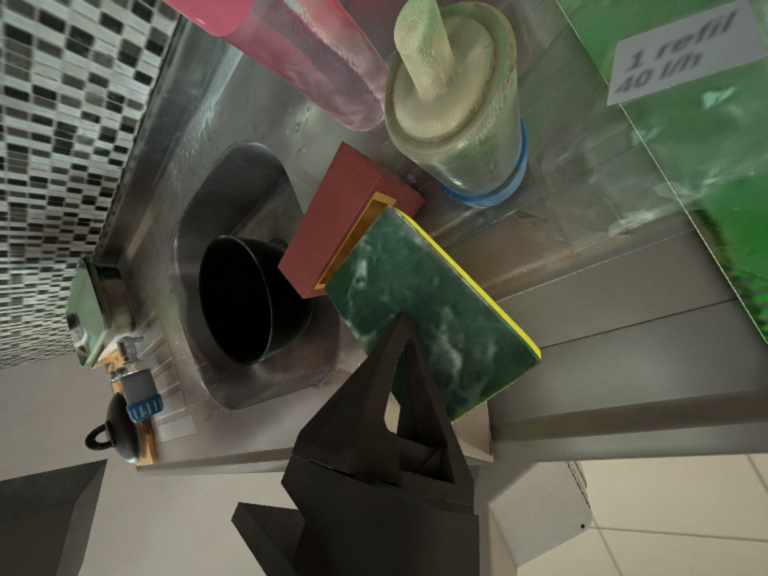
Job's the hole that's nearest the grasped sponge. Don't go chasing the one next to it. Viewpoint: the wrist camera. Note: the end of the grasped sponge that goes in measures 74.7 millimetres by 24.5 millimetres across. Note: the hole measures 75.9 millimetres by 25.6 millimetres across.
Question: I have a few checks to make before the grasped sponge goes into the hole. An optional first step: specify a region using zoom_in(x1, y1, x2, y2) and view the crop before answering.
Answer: zoom_in(240, 190, 560, 510)
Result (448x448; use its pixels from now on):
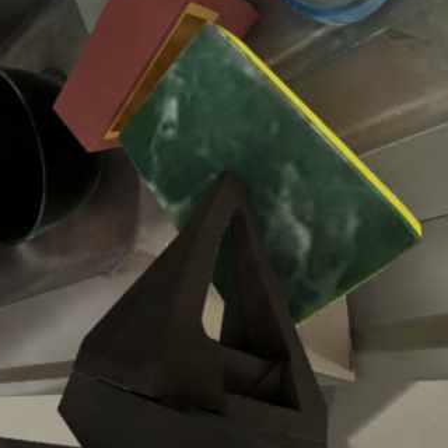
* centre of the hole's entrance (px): [159, 78]
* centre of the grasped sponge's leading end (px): [171, 85]
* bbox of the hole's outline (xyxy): [109, 12, 212, 132]
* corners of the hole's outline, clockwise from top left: [185, 12], [212, 22], [140, 128], [109, 132]
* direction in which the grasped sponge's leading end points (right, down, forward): [-0.58, -0.73, 0.37]
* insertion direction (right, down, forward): [-0.66, -0.70, 0.28]
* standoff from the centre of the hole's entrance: 11.8 mm
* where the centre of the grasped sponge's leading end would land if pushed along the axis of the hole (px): [156, 70]
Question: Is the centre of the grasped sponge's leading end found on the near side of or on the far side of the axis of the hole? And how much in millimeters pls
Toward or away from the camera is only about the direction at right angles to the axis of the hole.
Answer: near side, 8.3 mm
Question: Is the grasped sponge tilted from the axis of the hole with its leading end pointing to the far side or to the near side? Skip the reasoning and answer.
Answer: far side
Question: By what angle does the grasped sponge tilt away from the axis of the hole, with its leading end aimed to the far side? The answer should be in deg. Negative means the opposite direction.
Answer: 5.4
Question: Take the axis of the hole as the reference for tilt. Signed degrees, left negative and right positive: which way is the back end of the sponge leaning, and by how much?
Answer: -4.5°
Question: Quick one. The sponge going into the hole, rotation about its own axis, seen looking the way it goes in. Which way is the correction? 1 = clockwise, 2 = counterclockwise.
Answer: 2
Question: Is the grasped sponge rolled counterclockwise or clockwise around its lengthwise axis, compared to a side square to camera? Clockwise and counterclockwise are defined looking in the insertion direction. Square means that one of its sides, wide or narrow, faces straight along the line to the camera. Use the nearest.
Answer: counterclockwise
